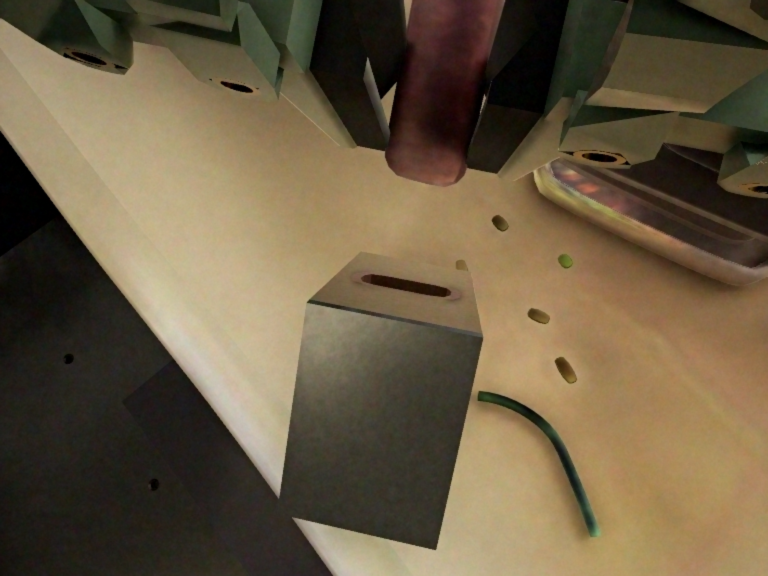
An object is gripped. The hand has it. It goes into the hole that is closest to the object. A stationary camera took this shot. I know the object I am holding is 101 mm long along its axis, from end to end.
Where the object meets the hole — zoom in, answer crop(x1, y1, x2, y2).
crop(240, 0, 620, 380)
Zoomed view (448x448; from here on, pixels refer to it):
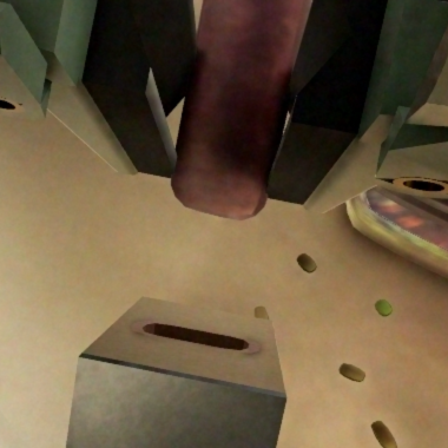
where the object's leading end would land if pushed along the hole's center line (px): [194, 338]
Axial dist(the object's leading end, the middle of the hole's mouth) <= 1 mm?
no
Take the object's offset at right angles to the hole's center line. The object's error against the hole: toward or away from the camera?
Toward
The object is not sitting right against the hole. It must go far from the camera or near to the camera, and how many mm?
Far from the camera, by 3 mm.
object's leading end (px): [216, 215]
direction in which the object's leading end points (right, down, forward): [-0.18, 0.95, 0.24]
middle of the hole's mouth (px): [196, 336]
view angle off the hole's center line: 77.2°
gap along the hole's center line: 0.024 m
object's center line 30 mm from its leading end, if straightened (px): [247, 45]
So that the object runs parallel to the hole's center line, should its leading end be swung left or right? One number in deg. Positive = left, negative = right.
-0.7
